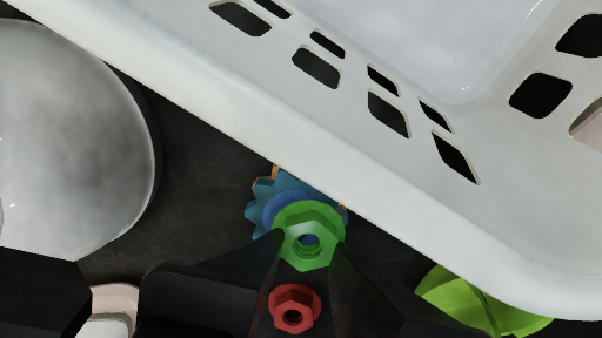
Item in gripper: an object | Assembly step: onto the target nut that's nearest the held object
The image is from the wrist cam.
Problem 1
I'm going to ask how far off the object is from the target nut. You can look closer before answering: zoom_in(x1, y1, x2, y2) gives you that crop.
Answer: zoom_in(210, 150, 380, 320)
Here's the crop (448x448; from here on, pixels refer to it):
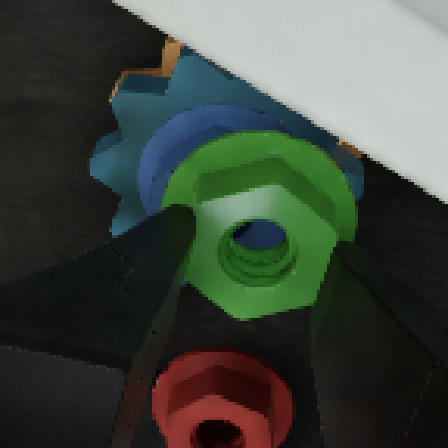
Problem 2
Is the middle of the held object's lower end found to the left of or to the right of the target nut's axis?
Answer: right
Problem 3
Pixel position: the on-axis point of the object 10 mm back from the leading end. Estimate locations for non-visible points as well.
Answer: (258, 246)
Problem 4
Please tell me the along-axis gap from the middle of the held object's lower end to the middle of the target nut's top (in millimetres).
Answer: 6.3 mm
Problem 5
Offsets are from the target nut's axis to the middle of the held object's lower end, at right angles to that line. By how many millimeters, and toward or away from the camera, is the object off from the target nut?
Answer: 5.1 mm toward the camera.
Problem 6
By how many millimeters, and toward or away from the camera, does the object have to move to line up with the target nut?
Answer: 5.1 mm away from the camera.
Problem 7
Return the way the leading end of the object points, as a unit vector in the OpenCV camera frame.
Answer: [0.02, -0.37, 0.93]
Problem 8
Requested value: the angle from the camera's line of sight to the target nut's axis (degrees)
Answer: 32 deg
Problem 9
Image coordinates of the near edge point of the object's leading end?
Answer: (272, 129)
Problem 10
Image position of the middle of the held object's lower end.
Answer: (258, 215)
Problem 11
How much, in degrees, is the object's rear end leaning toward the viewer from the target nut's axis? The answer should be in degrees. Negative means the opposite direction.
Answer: 1
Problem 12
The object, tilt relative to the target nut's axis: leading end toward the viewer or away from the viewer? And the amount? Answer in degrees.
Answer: away, 1 deg
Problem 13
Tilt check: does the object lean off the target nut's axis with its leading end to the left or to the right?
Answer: left
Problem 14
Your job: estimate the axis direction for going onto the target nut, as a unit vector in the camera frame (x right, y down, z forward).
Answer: [0.08, -0.37, 0.92]
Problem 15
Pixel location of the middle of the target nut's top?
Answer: (218, 214)
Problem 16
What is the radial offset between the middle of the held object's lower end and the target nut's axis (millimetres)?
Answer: 8.7 mm
